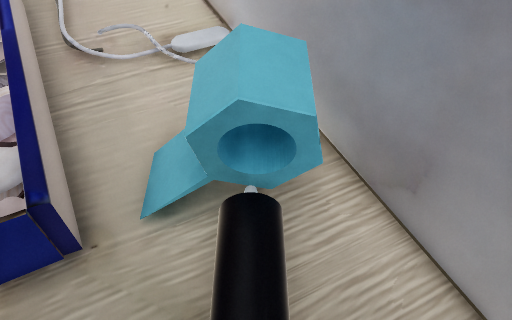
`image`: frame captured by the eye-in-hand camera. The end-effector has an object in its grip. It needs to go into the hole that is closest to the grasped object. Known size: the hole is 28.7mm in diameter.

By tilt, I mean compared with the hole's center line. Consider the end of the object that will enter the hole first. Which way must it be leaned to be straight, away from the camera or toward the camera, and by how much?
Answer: Toward the camera, 8°
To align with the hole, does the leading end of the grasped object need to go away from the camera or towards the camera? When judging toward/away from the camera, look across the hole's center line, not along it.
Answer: Towards
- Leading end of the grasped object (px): (250, 189)
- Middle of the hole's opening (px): (256, 150)
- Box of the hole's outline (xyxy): [217, 123, 296, 174]
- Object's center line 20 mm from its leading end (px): (250, 230)
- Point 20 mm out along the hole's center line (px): (256, 198)
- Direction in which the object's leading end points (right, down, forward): [0.00, -0.70, 0.72]
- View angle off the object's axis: 49°
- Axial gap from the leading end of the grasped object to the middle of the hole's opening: 3.2 mm
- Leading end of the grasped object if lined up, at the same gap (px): (256, 158)
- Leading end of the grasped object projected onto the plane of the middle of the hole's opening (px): (250, 182)
